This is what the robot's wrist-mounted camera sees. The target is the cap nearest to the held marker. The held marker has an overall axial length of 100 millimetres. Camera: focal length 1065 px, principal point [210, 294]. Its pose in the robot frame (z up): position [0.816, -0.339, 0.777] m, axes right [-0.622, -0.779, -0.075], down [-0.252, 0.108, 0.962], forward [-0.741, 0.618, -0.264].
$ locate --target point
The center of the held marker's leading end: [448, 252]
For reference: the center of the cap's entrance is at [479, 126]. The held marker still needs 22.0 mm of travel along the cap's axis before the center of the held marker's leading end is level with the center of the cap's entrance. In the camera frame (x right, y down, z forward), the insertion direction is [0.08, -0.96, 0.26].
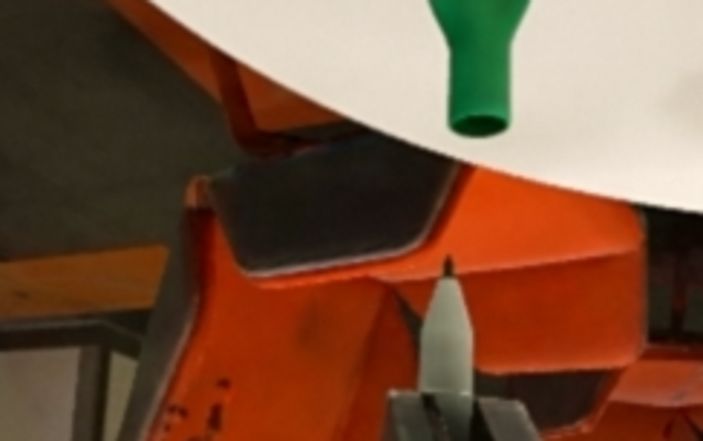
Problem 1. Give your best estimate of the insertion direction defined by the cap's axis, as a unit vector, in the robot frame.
[0.00, 0.00, -1.00]
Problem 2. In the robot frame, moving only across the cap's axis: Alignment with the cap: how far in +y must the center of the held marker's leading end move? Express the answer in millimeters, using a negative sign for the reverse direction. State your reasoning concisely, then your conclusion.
Move right ≈ 4.8 mm, along [-0.44, -0.90, 0.00]
Move away from the camera ≈ -2.4 mm, along [-0.90, 0.44, 0.00]
y: 4.8 × -0.9 + -2.4 × 0.44 = -5.4 mm
Final answer: -5.4
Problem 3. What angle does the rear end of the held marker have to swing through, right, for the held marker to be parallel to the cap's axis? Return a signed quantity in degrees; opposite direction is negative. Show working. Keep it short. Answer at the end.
Leading end at [448, 252]
20 mm back along its center line: [445, 367]
If it were straight, that would be at [446, 368]
The difference has a component of 1.3 px left
At about 6.23 px/mm, that's 1.3 / 6.23 = 0.2 mm
Its rear end leans asin(0.2 / 20) = 1° that way, so its leading end points right
Final answer: 1
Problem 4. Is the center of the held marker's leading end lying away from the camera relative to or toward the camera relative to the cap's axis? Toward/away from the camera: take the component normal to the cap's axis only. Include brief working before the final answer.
Leading end at [448, 252], cap at [479, 126]
Gap along the axis ≈ 22.0 mm
Pushed straight in, it lands at [450, 132]
Its miss has a component of 5.7 px away from the camera
Scale that way ≈ 2.41 px/mm
Offset = 5.7 / 2.41 = 2.4 mm
Final answer: away
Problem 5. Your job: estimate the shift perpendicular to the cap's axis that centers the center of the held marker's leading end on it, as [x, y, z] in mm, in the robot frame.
[0.0, -5.3, 0.0]
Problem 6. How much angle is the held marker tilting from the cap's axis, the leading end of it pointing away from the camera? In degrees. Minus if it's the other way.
0
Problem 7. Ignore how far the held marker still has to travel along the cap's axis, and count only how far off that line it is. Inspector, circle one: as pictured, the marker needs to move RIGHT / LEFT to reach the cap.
Right
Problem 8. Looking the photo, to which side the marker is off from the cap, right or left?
Left
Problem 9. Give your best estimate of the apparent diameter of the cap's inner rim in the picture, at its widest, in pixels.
56 px
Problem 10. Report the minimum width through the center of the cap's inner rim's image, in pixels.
23 px
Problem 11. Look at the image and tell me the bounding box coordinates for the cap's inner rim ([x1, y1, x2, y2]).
[451, 114, 507, 137]
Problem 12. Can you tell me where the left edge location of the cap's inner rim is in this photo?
[451, 127]
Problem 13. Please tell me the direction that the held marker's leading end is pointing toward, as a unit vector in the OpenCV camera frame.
[0.09, -0.96, 0.26]
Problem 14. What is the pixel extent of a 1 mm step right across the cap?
6.0
